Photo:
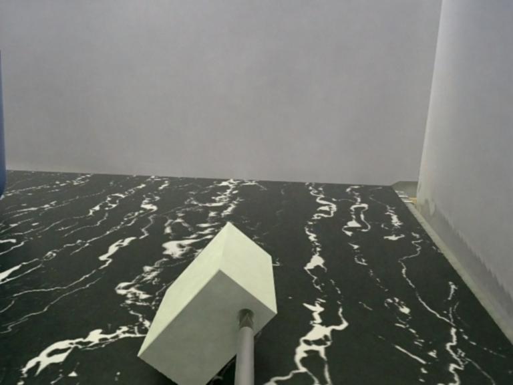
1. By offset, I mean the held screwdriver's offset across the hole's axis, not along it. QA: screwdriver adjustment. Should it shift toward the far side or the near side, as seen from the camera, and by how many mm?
Far side, 2 mm
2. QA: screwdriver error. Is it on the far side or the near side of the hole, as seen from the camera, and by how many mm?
Near side, 2 mm
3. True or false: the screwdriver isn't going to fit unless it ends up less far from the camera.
False
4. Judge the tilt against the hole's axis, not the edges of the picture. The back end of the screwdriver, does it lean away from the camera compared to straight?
No
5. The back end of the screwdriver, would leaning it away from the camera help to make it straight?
Yes
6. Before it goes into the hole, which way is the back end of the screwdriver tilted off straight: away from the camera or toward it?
The back end is tilted 7° toward the camera.
